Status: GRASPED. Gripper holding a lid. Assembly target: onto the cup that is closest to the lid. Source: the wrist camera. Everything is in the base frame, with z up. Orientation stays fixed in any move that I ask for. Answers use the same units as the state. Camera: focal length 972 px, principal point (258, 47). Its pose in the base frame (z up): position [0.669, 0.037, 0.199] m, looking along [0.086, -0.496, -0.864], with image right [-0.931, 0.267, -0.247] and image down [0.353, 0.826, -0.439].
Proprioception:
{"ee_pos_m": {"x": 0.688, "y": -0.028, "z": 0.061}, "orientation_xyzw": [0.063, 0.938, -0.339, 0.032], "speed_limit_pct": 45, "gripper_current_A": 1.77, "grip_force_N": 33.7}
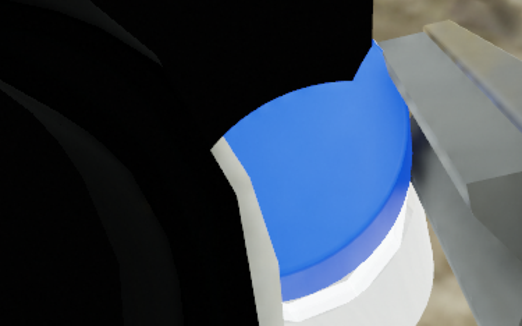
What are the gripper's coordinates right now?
{"x": 0.688, "y": -0.028, "z": 0.061}

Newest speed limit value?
45%

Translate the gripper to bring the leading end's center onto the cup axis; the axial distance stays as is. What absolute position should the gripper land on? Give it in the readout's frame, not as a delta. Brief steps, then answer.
Now at {"x": 0.688, "y": -0.028, "z": 0.061}
Move by {"x": 0.000, "y": 0.002, "z": 0.000}
x: 0.688 + 0.000 = 0.688
y: -0.028 + 0.002 = -0.026
z: 0.061 + 0.000 = 0.061
Answer: {"x": 0.688, "y": -0.026, "z": 0.061}

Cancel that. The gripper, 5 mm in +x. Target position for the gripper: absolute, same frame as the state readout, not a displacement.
{"x": 0.693, "y": -0.028, "z": 0.061}
